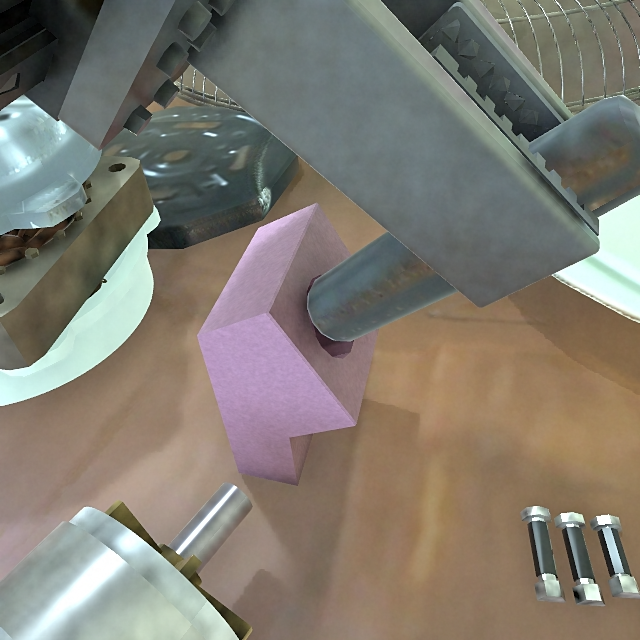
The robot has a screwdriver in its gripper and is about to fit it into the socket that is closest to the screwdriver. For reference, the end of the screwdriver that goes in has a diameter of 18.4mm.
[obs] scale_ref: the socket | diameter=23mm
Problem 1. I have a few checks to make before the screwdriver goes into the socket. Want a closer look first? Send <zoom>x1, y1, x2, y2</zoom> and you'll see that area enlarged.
<zoom>210, 220, 430, 440</zoom>
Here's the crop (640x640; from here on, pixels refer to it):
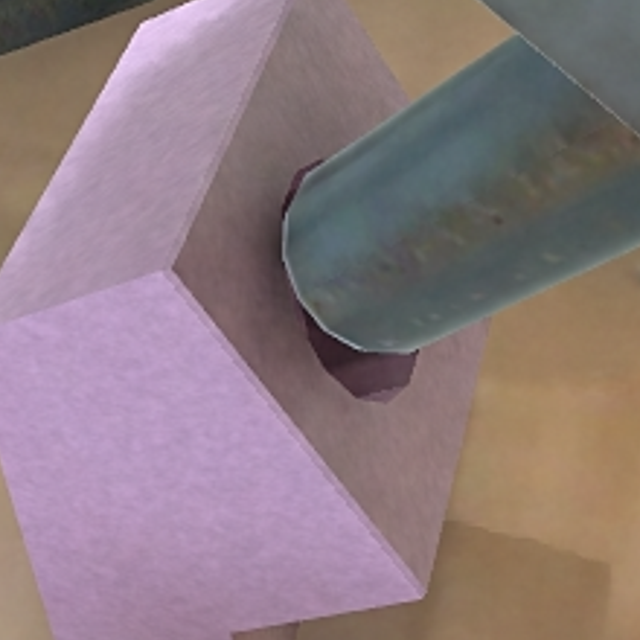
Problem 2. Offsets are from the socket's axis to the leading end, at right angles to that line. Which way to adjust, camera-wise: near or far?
Far.
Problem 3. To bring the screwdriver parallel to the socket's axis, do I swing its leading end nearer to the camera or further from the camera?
nearer
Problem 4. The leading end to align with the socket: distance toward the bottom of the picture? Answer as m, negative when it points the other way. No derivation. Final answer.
0.001
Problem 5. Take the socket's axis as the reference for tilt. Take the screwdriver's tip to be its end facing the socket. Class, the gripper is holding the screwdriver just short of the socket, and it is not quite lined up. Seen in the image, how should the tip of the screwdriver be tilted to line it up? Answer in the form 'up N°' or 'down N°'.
up 8.7°
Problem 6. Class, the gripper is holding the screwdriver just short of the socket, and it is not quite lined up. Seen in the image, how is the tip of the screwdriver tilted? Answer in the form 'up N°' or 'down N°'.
down 8.7°
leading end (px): [346, 269]
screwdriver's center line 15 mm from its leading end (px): [463, 203]
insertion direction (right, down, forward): [-0.82, 0.25, 0.51]
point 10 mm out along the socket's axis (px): [449, 251]
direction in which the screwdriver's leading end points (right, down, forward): [-0.62, 0.35, 0.70]
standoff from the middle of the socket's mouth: 0.002 m
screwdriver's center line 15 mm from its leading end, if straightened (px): [496, 223]
